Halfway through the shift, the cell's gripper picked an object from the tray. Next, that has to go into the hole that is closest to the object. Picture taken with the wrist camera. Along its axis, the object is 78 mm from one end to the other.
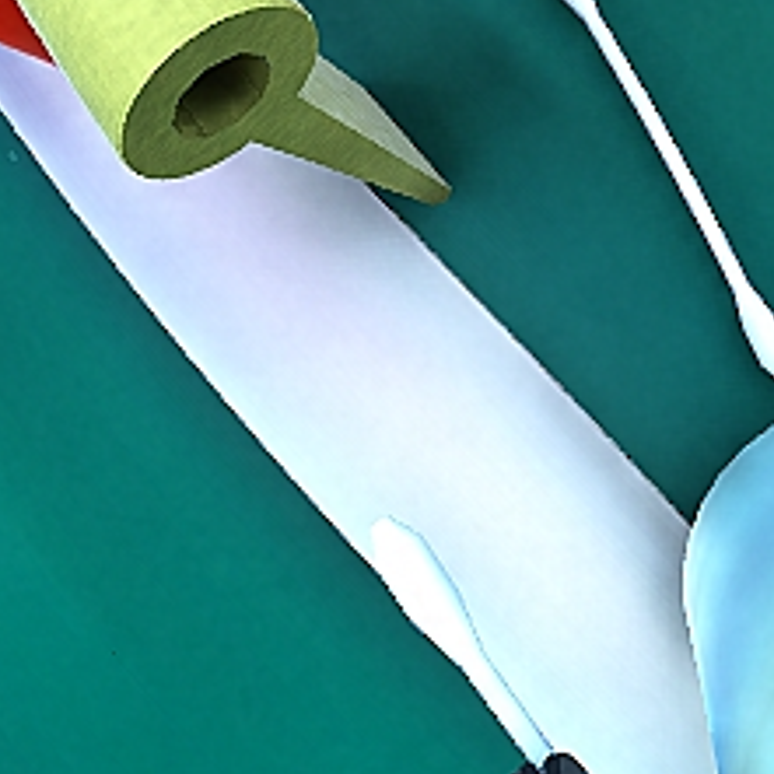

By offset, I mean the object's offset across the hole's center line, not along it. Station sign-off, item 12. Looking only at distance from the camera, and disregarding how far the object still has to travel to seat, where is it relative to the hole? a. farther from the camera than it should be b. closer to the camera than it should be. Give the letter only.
a
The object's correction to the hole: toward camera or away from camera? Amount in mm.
Toward camera, 14.9 mm.
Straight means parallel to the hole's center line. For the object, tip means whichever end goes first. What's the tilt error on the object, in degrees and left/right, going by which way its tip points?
6° right
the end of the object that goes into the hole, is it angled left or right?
right
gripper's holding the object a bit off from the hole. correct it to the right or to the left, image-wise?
to the right
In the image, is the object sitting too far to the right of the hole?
No
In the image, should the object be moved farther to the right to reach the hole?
Yes
